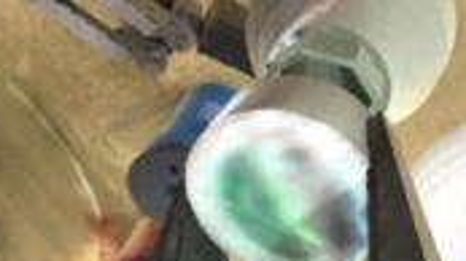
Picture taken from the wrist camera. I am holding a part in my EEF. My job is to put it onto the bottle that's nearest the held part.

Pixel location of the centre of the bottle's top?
(317, 109)

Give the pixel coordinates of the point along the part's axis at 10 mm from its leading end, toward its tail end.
(287, 189)

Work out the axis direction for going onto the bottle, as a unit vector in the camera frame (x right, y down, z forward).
[0.17, -0.47, 0.86]

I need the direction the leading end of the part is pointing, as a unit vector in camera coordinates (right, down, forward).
[0.21, -0.48, 0.85]

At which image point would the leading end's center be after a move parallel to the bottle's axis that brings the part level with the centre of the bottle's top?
(318, 107)

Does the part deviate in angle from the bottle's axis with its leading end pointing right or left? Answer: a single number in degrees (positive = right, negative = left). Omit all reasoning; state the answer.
2

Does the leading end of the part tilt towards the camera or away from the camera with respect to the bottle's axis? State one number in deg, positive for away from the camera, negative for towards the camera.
-1
